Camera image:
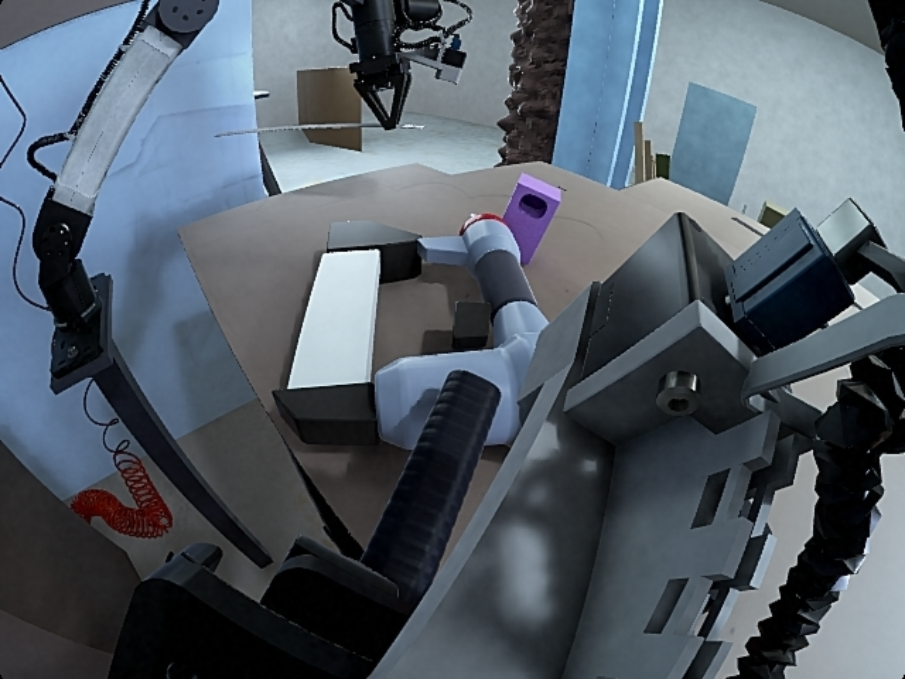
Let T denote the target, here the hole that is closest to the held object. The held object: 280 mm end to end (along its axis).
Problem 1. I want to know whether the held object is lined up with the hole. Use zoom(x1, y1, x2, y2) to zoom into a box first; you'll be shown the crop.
zoom(220, 90, 710, 580)
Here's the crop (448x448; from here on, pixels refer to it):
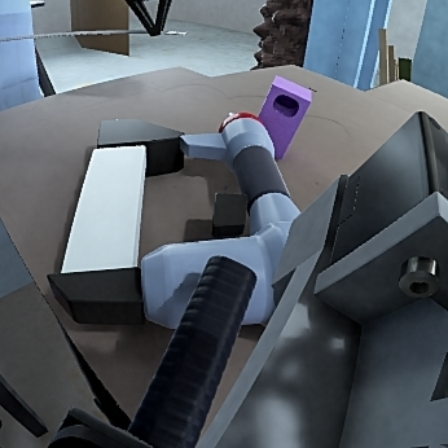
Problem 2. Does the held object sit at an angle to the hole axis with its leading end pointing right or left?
right
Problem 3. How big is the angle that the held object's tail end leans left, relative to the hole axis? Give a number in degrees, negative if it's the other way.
4.0
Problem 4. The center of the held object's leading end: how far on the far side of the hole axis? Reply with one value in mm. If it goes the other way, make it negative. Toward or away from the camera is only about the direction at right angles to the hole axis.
-0.8
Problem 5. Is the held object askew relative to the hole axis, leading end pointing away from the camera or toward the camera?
toward
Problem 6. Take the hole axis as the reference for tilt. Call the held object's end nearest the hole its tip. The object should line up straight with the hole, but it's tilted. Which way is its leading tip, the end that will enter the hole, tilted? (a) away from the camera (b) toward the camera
b
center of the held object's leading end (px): [231, 271]
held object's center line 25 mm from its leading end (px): [217, 306]
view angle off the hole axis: 19.1°
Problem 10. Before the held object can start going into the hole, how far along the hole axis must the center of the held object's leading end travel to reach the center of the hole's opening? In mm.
Unclear at this size: probably 262 to 307 mm. A closer look would help.
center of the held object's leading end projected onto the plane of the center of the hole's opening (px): [278, 103]
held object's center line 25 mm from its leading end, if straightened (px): [221, 306]
